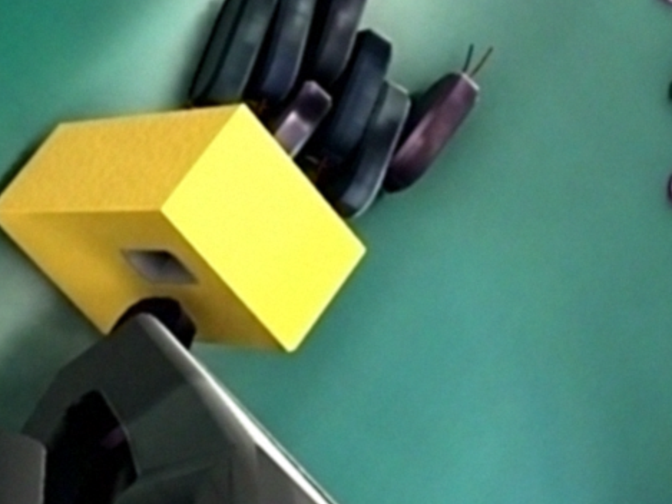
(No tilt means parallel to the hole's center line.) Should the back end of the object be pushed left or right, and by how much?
Left, 3.3°

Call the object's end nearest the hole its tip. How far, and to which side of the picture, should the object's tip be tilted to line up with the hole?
3.3° to the right

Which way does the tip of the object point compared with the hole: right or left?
Left

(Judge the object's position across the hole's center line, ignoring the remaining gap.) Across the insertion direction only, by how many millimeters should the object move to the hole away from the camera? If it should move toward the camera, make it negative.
-4.8 mm

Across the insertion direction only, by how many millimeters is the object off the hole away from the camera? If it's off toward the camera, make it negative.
+4.8 mm

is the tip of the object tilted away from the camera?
yes

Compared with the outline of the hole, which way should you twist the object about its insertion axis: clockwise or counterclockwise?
Twist it counterclockwise.

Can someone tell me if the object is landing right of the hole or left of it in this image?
It's landing right of it.

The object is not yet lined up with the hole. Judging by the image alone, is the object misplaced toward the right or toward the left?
Toward the right

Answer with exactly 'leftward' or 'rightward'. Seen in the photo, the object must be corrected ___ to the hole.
leftward
